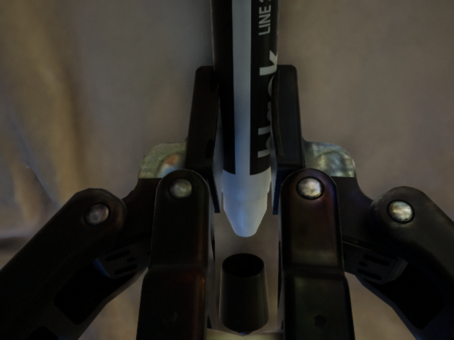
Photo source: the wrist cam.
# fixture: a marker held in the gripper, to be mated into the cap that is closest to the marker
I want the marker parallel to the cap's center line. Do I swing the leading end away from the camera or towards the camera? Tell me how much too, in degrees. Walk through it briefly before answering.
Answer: If it were straight, the marker would be seen about 59° from end-on
It's seen about 48° from end-on
Its rear end leans 59 - 48 = 11° towards the camera, so its leading end points away from the camera
So: towards, 11 degrees
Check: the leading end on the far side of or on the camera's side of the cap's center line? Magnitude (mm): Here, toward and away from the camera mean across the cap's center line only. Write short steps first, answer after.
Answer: Leading end at (245, 229), cap at (243, 265)
Gap along the axis ≈ 15.6 mm
Pushed straight in, it lands at (246, 266)
Its miss has a component of 1.2 px towards the camera
Scale that way ≈ 1.65 px/mm
Offset = 1.2 / 1.65 = 0.7 mm
So: camera's side, 0.7 mm
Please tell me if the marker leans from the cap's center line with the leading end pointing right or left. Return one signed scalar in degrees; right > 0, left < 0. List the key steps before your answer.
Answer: Leading end at (245, 229)
50 mm back along its center line: (245, 97)
If it were straight, that would be at (242, 86)
The difference has a component of 2.7 px right
At about 3.41 px/mm, that's 2.7 / 3.41 = 0.8 mm
Its rear end leans asin(0.8 / 50) = 1° that way, so its leading end points left
So: -1
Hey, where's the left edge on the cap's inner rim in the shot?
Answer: (222, 265)
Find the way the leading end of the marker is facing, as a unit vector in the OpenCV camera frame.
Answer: [0.02, 0.83, 0.56]
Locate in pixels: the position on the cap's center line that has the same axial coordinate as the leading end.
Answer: (242, 228)
